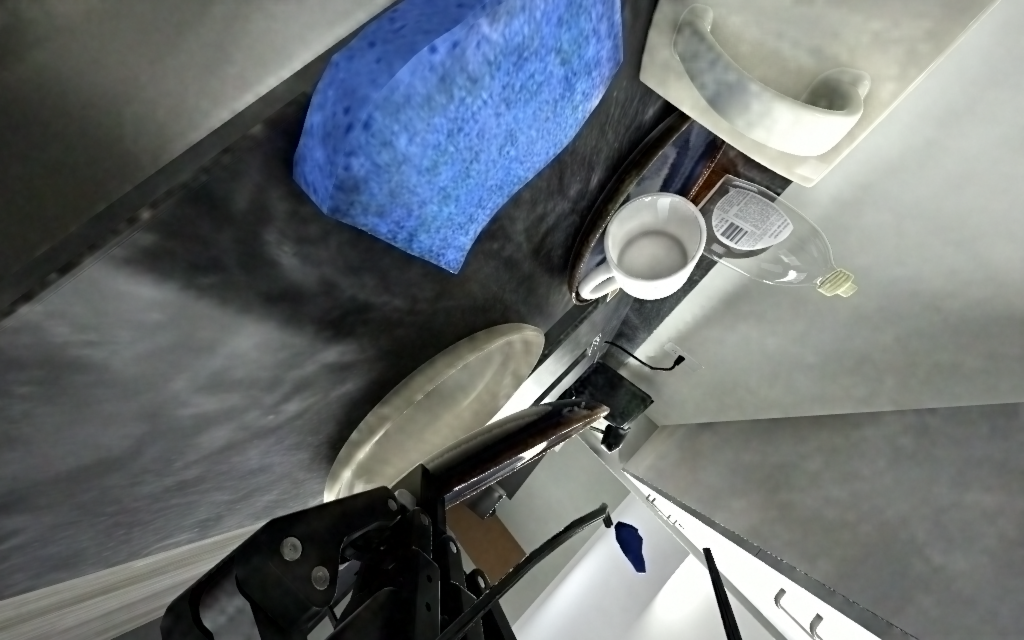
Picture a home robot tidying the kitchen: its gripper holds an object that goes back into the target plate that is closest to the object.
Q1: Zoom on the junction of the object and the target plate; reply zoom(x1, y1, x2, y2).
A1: zoom(230, 210, 600, 580)
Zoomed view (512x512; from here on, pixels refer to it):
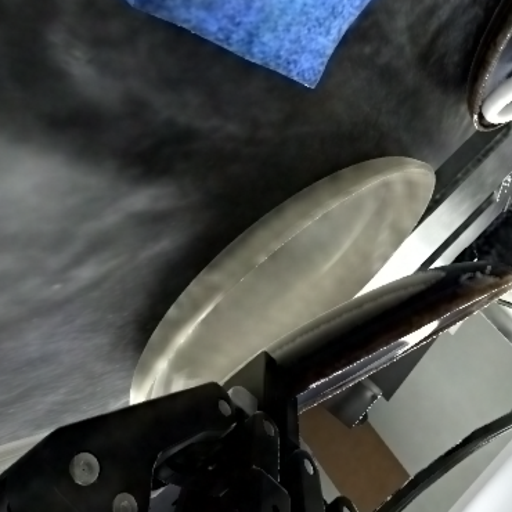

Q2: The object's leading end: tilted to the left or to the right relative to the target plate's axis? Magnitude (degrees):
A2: Right, 16 degrees

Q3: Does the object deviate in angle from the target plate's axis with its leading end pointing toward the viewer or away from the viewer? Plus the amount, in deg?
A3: Away, 1 degree

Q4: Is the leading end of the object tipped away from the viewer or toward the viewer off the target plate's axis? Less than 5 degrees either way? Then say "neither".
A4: neither

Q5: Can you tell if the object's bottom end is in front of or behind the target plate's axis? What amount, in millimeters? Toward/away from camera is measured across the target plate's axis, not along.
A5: Hard to tell from this view: probably between 12.0 mm in front and 5.0 mm behind. I'd look again from closer, or from another side.
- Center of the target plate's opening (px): [315, 294]
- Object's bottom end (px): [346, 328]
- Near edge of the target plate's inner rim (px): [278, 248]
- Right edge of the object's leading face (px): [456, 270]
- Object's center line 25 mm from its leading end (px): [363, 367]
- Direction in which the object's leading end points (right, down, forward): [-0.45, -0.78, 0.43]
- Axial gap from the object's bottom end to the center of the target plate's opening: 30.2 mm
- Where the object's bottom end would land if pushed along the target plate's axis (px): [317, 292]
